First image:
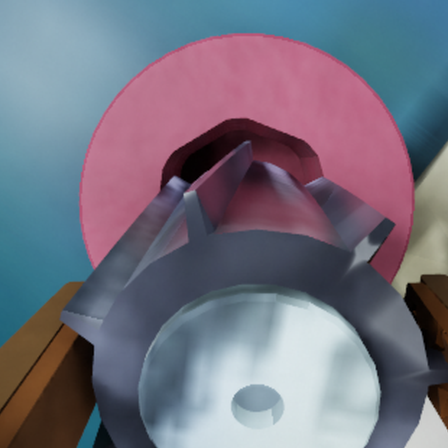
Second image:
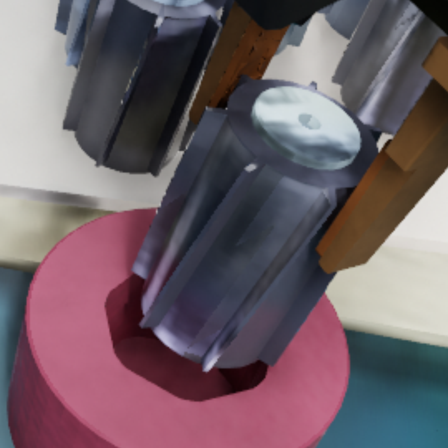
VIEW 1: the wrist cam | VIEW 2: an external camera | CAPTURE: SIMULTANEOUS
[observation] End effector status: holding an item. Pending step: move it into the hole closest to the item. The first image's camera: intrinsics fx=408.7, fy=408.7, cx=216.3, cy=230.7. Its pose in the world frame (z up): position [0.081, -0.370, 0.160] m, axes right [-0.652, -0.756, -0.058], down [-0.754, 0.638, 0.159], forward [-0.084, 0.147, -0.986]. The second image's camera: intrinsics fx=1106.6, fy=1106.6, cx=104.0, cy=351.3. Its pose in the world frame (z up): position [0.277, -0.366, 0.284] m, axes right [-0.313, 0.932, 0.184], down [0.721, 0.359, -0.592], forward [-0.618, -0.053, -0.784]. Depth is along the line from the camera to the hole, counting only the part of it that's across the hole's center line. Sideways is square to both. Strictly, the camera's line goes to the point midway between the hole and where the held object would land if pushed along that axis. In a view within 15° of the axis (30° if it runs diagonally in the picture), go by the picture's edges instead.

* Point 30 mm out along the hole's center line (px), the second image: (218, 258)
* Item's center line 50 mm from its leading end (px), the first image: (251, 320)
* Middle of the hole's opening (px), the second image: (190, 327)
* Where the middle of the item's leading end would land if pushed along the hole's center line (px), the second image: (204, 319)
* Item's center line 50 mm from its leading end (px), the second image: (276, 183)
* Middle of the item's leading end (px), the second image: (207, 313)
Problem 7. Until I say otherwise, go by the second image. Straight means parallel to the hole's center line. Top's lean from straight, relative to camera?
5.6° away from the camera.
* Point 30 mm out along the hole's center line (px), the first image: (243, 227)
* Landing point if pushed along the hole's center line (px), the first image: (246, 230)
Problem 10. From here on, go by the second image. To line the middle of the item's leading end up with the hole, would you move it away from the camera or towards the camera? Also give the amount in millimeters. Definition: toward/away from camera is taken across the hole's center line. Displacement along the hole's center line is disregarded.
Towards, 4.9 mm
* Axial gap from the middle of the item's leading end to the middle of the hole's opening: 2.5 mm
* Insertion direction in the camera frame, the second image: [-0.18, 0.59, 0.78]
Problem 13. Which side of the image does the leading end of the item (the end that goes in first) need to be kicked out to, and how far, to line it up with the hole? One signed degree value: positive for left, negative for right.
-4.1°
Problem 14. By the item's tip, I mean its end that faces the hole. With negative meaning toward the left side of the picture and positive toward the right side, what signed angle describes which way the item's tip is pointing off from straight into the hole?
-4.1°
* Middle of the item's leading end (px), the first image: (246, 232)
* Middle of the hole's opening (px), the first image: (242, 211)
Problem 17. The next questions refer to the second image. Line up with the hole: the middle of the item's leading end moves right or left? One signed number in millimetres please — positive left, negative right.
2.8
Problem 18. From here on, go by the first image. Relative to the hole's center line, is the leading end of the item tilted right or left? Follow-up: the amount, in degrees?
Left, 0.4°
